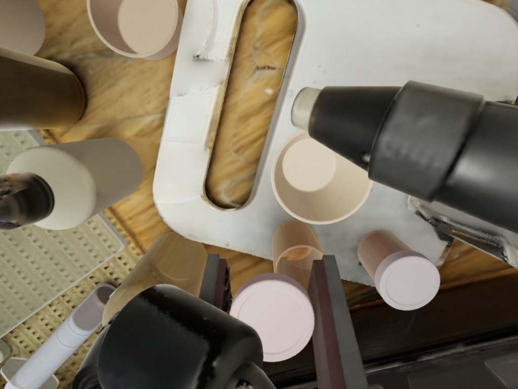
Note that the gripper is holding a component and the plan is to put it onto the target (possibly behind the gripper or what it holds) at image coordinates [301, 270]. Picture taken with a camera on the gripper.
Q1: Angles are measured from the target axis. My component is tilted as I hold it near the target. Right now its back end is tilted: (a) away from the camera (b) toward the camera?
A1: b

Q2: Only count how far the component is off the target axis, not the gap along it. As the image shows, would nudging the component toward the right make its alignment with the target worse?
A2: No

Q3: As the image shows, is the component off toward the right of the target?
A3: No

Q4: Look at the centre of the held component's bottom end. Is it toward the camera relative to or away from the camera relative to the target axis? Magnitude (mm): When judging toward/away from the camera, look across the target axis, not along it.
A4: 5.2 mm toward

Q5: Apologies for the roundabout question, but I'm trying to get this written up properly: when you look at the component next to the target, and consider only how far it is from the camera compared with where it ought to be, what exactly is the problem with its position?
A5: It's too close to the camera
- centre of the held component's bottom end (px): [271, 312]
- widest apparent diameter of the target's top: 56 px
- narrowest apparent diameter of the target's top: 49 px
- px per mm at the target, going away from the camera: 2.3
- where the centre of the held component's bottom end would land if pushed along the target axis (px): [267, 263]
